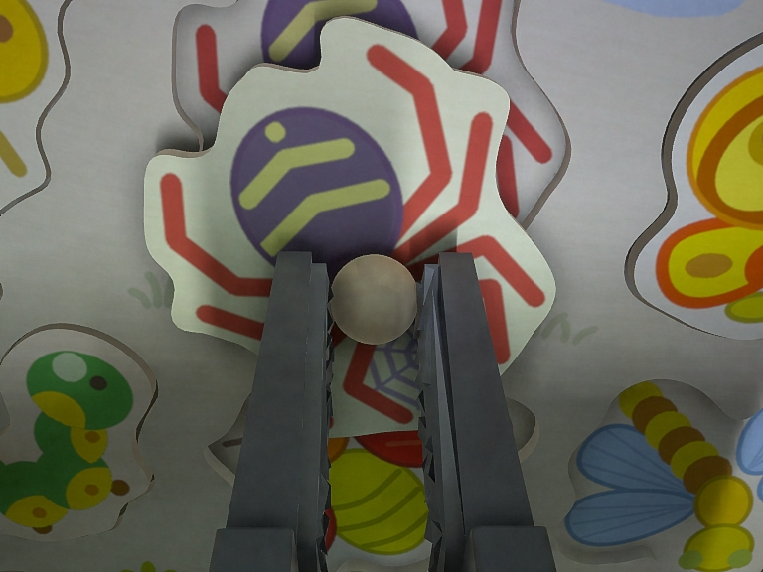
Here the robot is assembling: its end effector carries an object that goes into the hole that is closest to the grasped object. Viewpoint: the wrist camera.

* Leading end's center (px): (360,246)
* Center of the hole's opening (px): (383,113)
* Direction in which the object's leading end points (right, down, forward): [-0.04, -0.41, 0.91]

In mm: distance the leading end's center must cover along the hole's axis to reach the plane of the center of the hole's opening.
Can't tell exactly from nearly end-on: probably 7 to 21 mm. A side view would settle it.
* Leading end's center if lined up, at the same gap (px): (386,129)
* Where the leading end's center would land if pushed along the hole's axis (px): (359,222)

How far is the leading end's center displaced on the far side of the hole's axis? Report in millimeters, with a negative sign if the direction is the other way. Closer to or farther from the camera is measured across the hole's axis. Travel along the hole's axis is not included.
17.3

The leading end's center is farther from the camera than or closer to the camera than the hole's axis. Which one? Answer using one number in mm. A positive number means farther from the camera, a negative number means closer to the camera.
17.3
